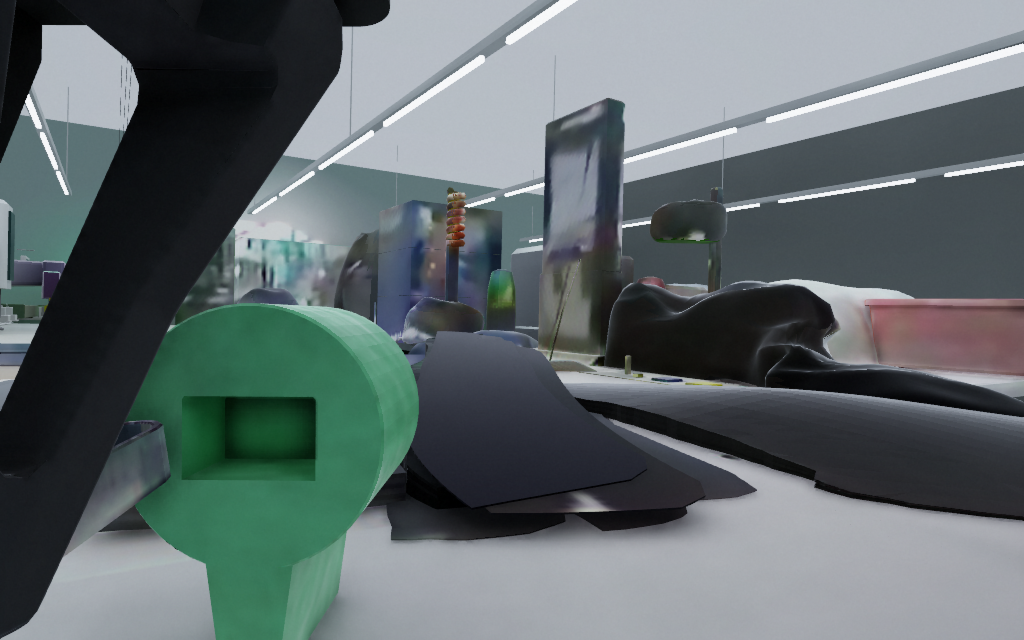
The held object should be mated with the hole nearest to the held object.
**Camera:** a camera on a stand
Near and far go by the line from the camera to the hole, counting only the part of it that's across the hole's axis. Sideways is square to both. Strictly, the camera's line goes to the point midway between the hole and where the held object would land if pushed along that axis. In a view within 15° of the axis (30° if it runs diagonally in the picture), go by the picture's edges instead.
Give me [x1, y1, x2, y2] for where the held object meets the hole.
[0, 80, 560, 640]
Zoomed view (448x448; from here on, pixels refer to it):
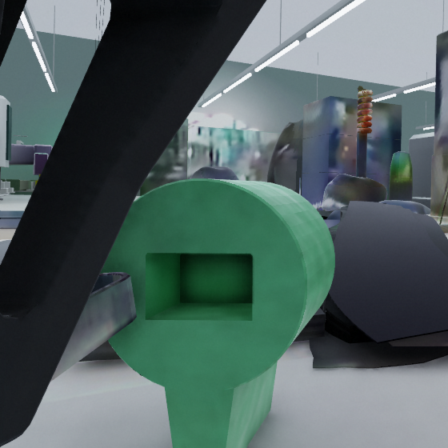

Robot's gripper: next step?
Swing the held object's rear end 4° up in the image, pivoting on its leading end. Twist it 6° clockwise, as seen from its rear end. Move the held object 5.3 mm down in the image and 12.6 mm toward the camera. Then push it straight in.

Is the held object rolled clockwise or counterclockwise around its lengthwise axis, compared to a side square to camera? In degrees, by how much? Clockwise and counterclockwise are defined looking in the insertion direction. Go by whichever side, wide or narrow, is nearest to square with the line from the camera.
Clockwise, 19°
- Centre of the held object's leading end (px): [110, 292]
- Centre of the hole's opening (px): [198, 286]
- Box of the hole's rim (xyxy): [145, 252, 252, 320]
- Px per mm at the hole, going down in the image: 4.8
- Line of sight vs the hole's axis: 25°
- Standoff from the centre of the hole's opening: 7.6 mm
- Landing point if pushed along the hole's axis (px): [133, 285]
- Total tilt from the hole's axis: 4°
